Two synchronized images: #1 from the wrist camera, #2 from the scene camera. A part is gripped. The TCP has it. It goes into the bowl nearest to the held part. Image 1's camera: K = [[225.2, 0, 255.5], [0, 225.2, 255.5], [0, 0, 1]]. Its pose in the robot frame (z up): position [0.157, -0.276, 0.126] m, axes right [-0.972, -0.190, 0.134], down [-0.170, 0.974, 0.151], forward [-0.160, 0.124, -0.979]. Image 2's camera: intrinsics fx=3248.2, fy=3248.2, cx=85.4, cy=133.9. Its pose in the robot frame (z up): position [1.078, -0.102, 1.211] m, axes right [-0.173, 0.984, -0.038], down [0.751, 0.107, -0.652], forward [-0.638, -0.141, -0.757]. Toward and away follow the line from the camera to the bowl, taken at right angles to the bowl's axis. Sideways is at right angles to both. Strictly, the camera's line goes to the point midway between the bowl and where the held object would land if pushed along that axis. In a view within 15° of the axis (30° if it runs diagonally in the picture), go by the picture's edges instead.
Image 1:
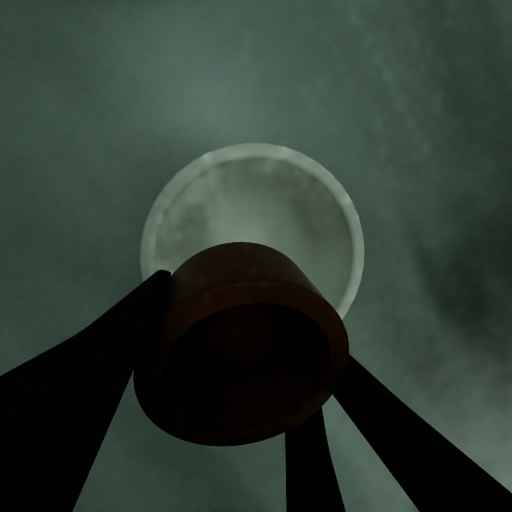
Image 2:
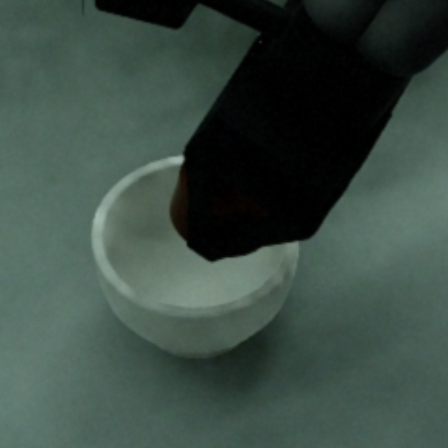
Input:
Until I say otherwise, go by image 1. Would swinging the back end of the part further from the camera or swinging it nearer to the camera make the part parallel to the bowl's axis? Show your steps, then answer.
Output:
If it were straight, the part would be seen about 22° from end-on
It's seen about 35° from end-on
Its back end leans 35 - 22 = 13° further from the camera, so its leading end points nearer to the camera
Answer: Nearer
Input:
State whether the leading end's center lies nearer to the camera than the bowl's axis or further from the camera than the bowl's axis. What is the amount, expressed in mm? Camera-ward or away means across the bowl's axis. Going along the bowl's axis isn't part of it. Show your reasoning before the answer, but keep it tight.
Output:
Image 1: leading end at (238,310), bowl at (259,263)
Image 2: leading end at (220,219), bowl at (195,233)
Let g be the gap along the axis, d the offset away from image 1's camera, and s the offset to the right in image 1
s ≈ -14.0 mm
In image 1 it looks 7.3 mm out along the axis: 0.24 g + 0.92 d + 0.3 s = 7.3
In image 2 it looks 6.0 mm out along the axis: 0.63 g + 0.3 d + 0.72 s = 6.0
Solving: g = 22.3 mm, d = 6.7 mm
Answer: Further, 6.7 mm
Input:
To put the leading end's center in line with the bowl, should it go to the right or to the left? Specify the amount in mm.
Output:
Right, 14.0 mm
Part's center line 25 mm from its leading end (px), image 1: (249,374)
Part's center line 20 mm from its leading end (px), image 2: (229,190)
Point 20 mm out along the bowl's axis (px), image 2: (194,205)
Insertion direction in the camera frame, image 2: [0.04, 0.65, 0.76]
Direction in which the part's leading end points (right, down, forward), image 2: [-0.18, 0.68, 0.71]
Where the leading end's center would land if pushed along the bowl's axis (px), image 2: (220,249)
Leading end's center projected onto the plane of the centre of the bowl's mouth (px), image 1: (235,289)
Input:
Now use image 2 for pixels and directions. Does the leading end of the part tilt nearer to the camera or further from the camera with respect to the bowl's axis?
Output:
Nearer
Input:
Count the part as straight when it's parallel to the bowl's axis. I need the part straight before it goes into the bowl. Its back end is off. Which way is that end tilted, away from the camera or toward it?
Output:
Away from the camera.
